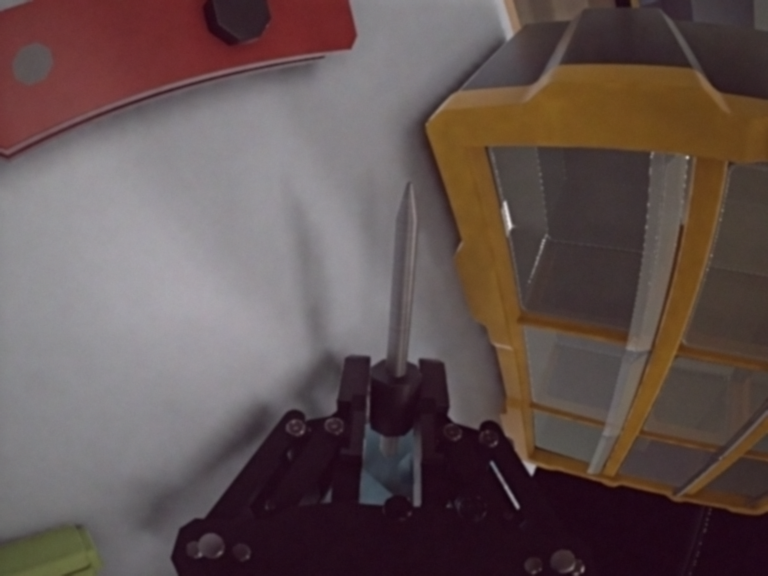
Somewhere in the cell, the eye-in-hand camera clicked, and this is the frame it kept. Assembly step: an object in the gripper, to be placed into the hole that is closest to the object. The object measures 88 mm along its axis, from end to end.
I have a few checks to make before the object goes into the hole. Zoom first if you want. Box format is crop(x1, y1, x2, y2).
crop(260, 310, 500, 550)
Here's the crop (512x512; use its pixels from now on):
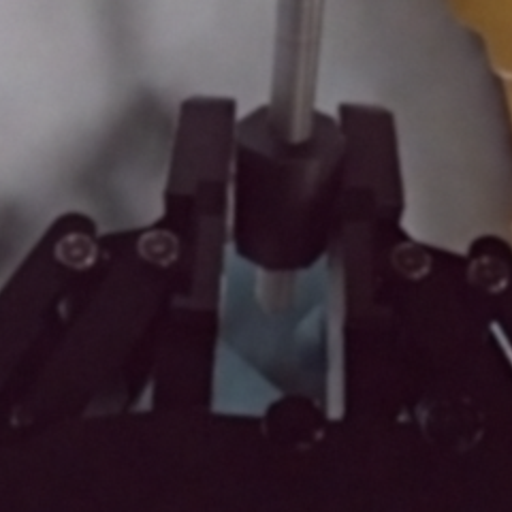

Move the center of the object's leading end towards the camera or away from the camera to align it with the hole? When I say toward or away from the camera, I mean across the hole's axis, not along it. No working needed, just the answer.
towards

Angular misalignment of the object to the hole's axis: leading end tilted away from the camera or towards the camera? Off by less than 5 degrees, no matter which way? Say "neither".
neither

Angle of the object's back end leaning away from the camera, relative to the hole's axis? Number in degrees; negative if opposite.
-1

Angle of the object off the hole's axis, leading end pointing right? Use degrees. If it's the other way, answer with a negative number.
-8

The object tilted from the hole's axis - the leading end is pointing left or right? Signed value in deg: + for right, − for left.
-8

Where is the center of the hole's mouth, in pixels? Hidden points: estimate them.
[350, 337]

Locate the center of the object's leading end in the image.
[274, 308]

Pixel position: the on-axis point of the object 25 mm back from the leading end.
[284, 187]

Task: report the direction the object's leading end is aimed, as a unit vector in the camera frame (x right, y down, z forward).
[-0.05, 0.93, 0.37]

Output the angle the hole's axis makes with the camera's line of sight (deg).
42

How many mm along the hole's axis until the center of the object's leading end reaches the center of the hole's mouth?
4.6 mm

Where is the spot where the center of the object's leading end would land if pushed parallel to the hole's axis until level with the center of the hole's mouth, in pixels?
[276, 327]

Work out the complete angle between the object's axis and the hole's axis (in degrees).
8
